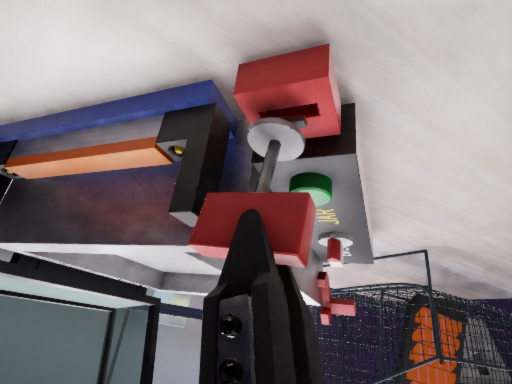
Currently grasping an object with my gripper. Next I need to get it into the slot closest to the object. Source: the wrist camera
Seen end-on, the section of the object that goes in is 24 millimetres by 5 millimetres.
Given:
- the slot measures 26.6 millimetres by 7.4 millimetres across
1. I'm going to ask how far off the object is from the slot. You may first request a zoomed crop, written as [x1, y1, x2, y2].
[190, 60, 400, 270]
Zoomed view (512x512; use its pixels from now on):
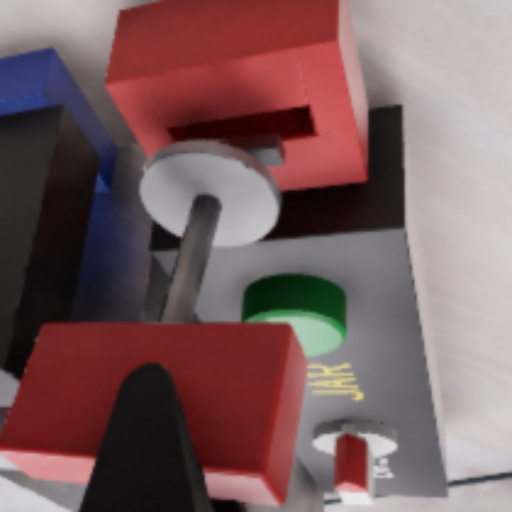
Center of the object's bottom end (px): (224, 143)
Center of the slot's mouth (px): (241, 132)
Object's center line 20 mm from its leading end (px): (201, 224)
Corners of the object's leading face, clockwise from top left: (164, 141), (280, 128), (286, 145), (173, 158)
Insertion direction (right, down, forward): [0.12, -0.90, 0.42]
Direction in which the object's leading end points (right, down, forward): [0.24, -0.84, 0.49]
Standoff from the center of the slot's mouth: 2.1 mm
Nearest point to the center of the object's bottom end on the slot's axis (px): (240, 140)
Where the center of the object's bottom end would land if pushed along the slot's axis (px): (225, 135)
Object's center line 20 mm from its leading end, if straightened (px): (214, 232)
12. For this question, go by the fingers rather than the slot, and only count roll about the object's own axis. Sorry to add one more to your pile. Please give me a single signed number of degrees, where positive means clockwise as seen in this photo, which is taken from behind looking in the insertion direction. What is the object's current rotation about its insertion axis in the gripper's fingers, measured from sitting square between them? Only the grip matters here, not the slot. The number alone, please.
6
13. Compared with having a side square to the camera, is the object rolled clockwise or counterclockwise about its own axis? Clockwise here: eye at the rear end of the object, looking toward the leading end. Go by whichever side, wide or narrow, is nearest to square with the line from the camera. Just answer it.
Counterclockwise
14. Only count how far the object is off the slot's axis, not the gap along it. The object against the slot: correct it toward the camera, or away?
toward the camera
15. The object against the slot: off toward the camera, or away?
away
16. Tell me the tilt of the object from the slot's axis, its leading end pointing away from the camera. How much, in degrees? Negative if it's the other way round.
5
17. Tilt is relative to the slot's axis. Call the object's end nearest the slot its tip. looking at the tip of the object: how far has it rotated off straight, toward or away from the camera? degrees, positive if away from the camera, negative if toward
+5°
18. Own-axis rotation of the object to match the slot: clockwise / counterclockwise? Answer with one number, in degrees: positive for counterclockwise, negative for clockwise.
-2
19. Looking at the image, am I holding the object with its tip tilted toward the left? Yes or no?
No
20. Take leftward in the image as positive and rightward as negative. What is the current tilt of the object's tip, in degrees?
-7°
